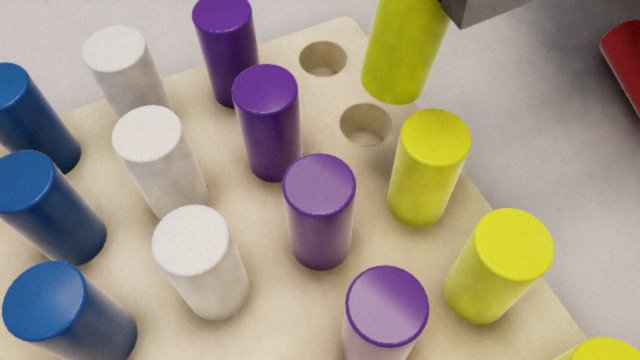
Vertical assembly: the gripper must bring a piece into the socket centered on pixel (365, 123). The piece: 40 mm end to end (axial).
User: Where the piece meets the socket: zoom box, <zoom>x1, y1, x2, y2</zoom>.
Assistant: <zoom>250, 0, 540, 290</zoom>
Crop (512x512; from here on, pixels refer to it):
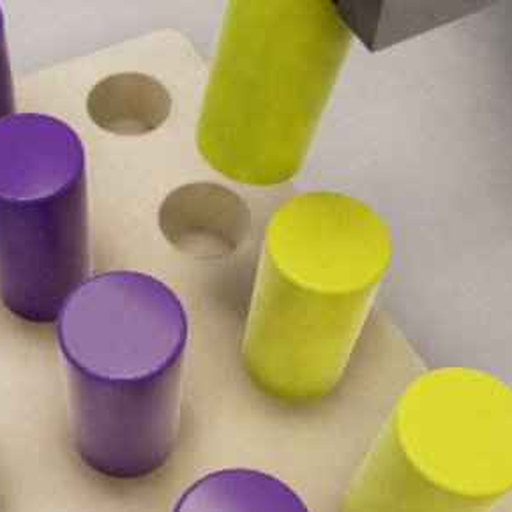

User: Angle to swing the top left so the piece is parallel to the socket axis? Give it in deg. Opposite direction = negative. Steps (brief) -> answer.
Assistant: Bottom at (251, 144)
20 mm back along its center line: (292, 12)
If it were straight, that would be at (271, 19)
The difference has a component of 20.3 px right
At about 9.5 px/mm, that's 20.3 / 9.5 = 2.1 mm
Its top leans asin(2.1 / 20) = 6° that way, so its bottom points left
=> 6

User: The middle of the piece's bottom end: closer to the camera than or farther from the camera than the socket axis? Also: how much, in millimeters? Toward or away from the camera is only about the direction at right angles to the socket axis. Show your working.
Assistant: Bottom at (251, 144), socket at (204, 217)
Gap along the axis ≈ 27.4 mm
Pushed straight in, it lands at (231, 264)
Its miss has a component of 43.4 px closer to the camera
Scale that way ≈ 5.42 px/mm
Offset = 43.4 / 5.42 = 8.0 mm
=> 8.0 mm closer

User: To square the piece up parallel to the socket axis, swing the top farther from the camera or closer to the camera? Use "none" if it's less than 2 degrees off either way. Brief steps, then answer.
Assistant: Bottom at (251, 144)
20 mm back along its center line: (292, 12)
If it were straight, that would be at (271, 19)
The difference has a component of 10.5 px farther from the camera
At about 6.61 px/mm, that's 10.5 / 6.61 = 1.6 mm
Its top leans asin(1.6 / 20) = 5° that way, so its bottom points closer to the camera
=> Closer

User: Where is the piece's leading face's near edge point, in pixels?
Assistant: (246, 186)

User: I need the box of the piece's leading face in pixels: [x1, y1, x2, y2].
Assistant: [194, 103, 307, 187]

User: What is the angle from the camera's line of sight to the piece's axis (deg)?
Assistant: 46

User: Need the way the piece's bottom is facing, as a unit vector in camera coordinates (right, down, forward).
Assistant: [-0.11, 0.55, 0.83]

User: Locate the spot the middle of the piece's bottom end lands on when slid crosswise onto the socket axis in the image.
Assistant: (217, 92)
